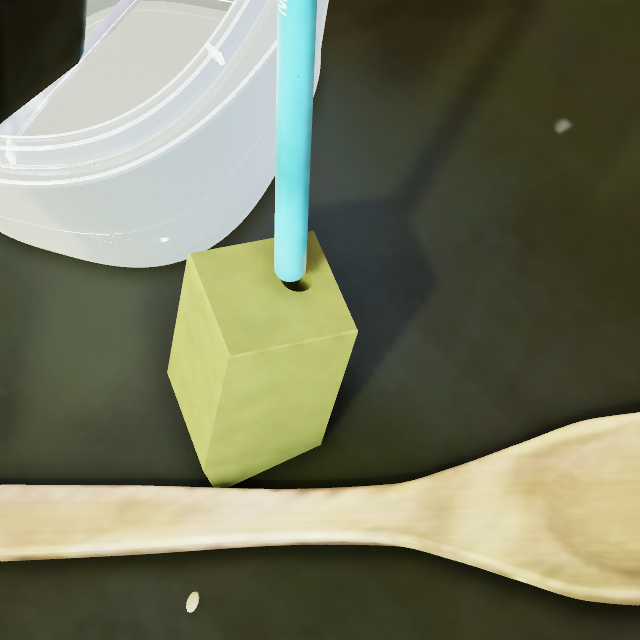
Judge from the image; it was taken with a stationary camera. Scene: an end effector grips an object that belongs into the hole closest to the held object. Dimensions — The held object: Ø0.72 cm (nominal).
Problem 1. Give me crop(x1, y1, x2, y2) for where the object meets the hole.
crop(240, 180, 380, 320)
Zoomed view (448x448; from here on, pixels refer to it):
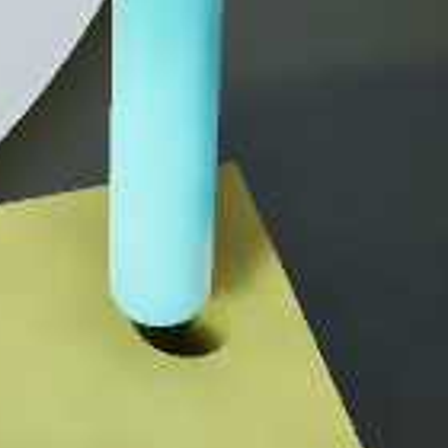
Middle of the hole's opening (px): (182, 313)
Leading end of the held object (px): (159, 289)
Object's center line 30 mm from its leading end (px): (166, 40)
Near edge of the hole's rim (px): (171, 355)
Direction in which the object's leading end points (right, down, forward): [-0.03, 0.52, 0.85]
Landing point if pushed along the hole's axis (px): (151, 321)
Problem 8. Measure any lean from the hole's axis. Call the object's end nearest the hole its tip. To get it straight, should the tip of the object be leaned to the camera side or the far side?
Lean it 5.6° to the camera side.
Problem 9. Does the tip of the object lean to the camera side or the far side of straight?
It leans to the far side, by 5.6°.
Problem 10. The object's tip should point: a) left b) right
a
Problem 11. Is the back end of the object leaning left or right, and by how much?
Left, 7.0°
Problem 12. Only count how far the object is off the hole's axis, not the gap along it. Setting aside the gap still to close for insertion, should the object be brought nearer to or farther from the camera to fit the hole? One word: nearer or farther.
farther
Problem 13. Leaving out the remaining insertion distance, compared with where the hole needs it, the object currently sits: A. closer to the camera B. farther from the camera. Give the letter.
A
